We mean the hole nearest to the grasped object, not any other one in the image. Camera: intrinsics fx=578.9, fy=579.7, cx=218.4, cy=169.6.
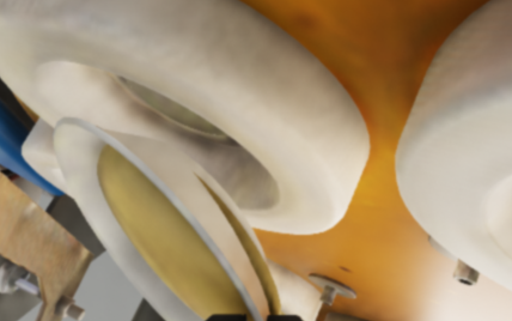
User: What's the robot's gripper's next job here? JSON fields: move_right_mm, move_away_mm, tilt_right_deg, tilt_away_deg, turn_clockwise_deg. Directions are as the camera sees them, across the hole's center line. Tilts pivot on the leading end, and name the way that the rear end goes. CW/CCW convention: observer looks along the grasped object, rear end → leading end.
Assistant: {"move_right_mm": -18.1, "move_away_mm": 11.5, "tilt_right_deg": 22, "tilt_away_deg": 8, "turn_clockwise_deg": 0}
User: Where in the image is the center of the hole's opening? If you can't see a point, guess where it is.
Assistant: (158, 145)
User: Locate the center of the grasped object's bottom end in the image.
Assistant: (199, 219)
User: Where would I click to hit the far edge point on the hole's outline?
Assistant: (149, 175)
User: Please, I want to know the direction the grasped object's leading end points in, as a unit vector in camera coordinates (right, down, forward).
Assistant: [0.71, -0.56, 0.41]
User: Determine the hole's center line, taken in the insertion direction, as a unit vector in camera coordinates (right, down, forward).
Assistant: [0.44, -0.85, 0.30]
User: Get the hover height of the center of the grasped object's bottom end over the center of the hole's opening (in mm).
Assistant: 15.1
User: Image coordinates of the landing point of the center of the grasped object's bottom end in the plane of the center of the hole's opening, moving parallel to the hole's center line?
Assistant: (226, 167)
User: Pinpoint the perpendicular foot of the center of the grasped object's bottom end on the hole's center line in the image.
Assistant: (131, 194)
